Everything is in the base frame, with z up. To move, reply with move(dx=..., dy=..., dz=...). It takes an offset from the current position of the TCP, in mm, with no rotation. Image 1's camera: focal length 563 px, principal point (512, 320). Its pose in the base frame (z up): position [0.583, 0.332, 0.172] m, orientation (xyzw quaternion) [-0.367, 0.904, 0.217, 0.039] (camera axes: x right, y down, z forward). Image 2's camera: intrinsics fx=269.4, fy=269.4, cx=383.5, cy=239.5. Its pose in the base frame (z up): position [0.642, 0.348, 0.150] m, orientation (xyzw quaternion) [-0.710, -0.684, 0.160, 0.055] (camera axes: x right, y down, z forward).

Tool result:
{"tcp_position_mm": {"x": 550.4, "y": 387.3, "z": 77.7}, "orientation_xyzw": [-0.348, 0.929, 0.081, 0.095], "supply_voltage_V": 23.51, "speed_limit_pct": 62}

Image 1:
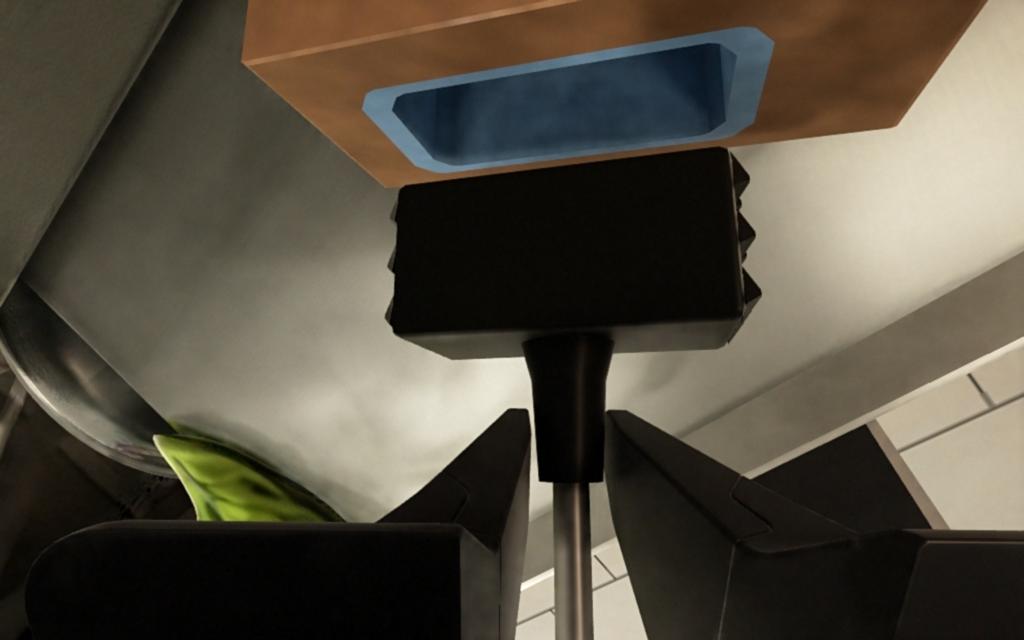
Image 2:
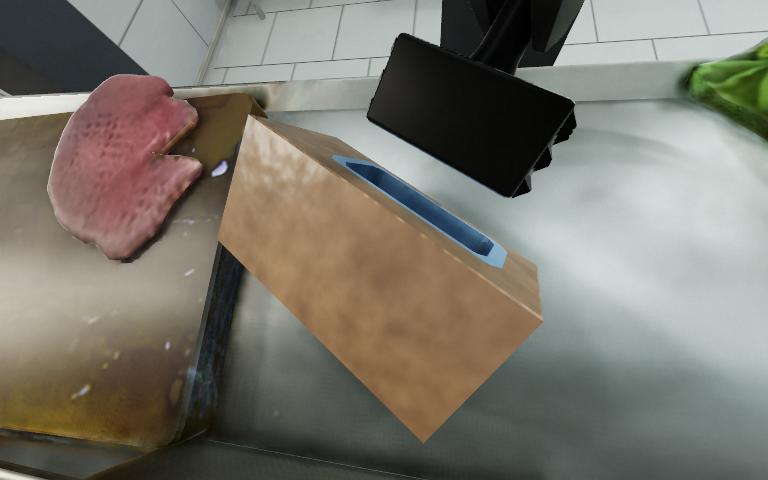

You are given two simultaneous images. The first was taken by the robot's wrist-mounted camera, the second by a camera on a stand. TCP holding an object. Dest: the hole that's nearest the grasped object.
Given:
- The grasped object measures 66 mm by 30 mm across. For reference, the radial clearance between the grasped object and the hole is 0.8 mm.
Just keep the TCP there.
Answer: move(dx=0.0, dy=0.0, dz=0.0)
